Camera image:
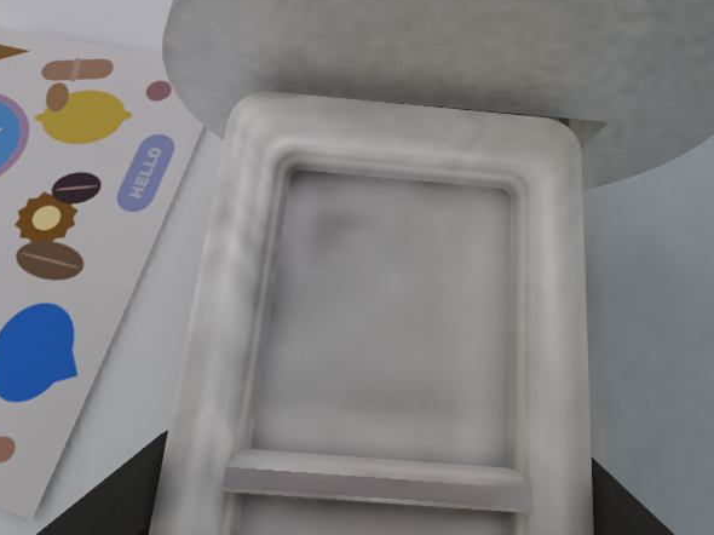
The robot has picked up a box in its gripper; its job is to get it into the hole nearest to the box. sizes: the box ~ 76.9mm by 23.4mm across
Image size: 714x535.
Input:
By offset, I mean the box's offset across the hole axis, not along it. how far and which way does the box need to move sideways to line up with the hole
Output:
9.0 mm right
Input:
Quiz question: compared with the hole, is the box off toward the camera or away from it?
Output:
Toward it
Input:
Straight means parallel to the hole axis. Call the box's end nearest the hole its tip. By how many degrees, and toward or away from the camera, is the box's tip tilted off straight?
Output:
3 degrees, toward the camera.
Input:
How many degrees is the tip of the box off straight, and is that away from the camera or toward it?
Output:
3°, toward the camera
